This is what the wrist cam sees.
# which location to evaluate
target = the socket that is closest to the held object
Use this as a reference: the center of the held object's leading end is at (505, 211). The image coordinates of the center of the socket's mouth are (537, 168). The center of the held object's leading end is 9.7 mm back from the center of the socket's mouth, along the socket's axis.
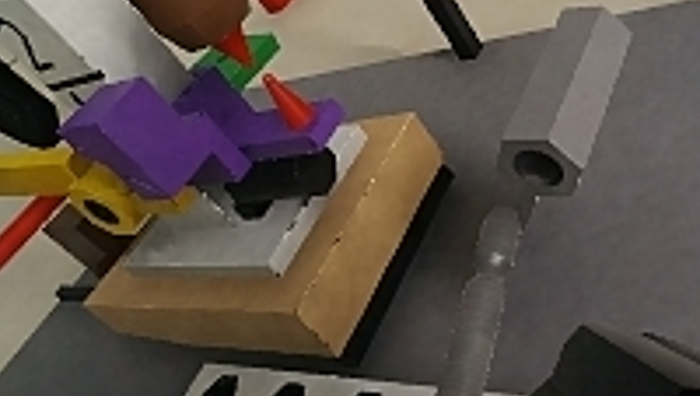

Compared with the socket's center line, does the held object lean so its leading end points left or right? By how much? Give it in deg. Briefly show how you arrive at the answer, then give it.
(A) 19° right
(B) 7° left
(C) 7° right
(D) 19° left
Leading end at (505, 211)
30 mm back along its center line: (467, 361)
If it were straight, that would be at (443, 357)
The difference has a component of 23.9 px right
At about 6.32 px/mm, that's 23.9 / 6.32 = 3.8 mm
Its rear end leans asin(3.8 / 30) = 7° that way, so its leading end points left
=> B
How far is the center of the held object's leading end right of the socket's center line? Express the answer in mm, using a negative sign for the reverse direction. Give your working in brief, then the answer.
Leading end at (505, 211), socket at (537, 168)
Gap along the axis ≈ 9.7 mm
Pushed straight in, it lands at (522, 172)
Its miss has a component of 12.7 px left
Scale that way ≈ 5.22 px/mm
Offset = 12.7 / 5.22 = 2.4 mm
=> -2.4
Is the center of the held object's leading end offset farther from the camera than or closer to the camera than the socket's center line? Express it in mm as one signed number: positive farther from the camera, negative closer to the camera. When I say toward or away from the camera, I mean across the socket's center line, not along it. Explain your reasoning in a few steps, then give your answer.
Leading end at (505, 211), socket at (537, 168)
Gap along the axis ≈ 9.7 mm
Pushed straight in, it lands at (522, 172)
Its miss has a component of 9.9 px farther from the camera
Scale that way ≈ 3.13 px/mm
Offset = 9.9 / 3.13 = 3.2 mm
=> 3.2
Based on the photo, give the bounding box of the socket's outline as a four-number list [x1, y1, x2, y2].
[512, 150, 563, 186]
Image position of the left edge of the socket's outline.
(513, 158)
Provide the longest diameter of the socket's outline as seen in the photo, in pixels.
54
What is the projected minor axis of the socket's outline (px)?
32
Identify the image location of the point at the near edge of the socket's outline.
(544, 153)
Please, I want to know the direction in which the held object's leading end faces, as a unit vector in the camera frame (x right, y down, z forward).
[0.20, -0.68, 0.70]
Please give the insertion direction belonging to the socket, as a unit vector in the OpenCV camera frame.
[0.33, -0.68, 0.66]
